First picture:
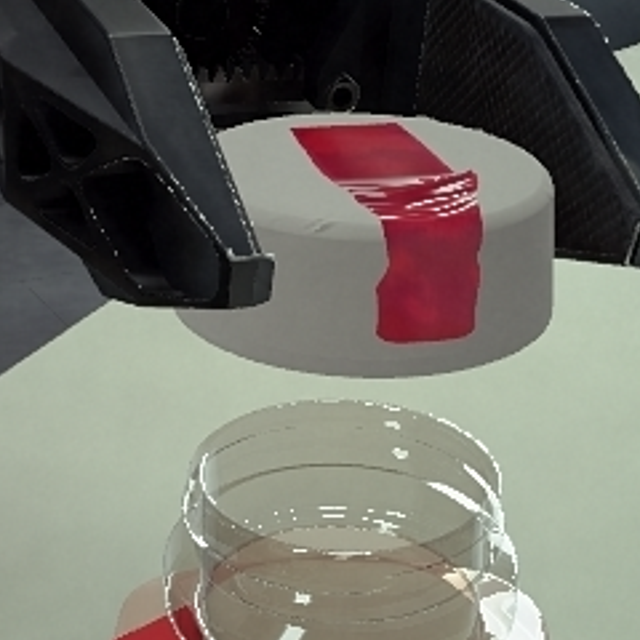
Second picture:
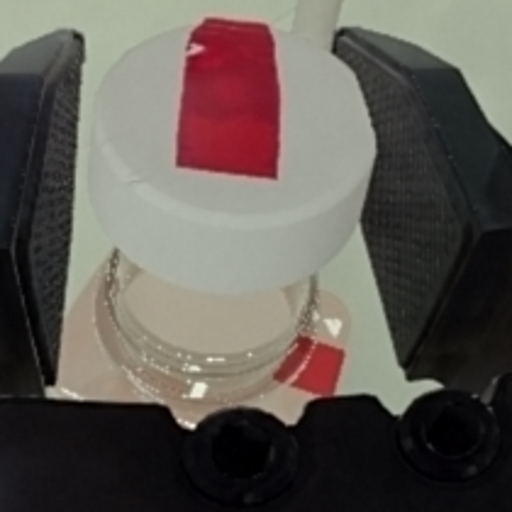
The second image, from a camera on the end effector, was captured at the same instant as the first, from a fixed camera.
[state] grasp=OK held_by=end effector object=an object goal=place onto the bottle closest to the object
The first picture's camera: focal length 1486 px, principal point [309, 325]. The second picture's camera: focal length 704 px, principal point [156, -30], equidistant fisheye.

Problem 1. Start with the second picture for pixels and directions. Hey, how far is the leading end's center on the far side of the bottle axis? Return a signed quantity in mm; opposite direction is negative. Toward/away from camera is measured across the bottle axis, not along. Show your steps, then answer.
The second picture: leading end at [227, 176], bottle at [214, 267]
The first picture: leading end at [360, 295], bottle at [345, 468]
Let g be the gap along the axis, d the offset away from the second picture's camera, and s the offset to the right in the second picture
s ≈ -0.2 mm
In the second picture it looks 13.3 mm out along the axis: 0.54 g + 0.84 d = 13.3
In the first picture it looks 18.2 mm out along the axis: 0.87 g - 0.49 d - 0.12 s = 18.2
Solving: g = 21.9 mm, d = 1.8 mm
Answer: 1.8
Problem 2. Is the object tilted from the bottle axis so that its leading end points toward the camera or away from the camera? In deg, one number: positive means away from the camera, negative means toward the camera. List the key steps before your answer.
If it were straight, the object would be seen about 40° from end-on
It's seen about 40° from end-on
Its upper end leans 40 - 40 = 0°
Answer: 0
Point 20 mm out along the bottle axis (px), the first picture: [353, 306]
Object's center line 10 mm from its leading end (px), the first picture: [364, 206]
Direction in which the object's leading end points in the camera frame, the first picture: [-0.03, 0.91, 0.41]
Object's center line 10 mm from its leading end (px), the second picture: [234, 129]
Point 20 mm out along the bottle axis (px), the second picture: [226, 193]
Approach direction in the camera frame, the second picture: [-0.02, 0.83, 0.55]
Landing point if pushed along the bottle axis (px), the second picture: [215, 258]
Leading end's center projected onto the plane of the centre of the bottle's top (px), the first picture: [350, 476]
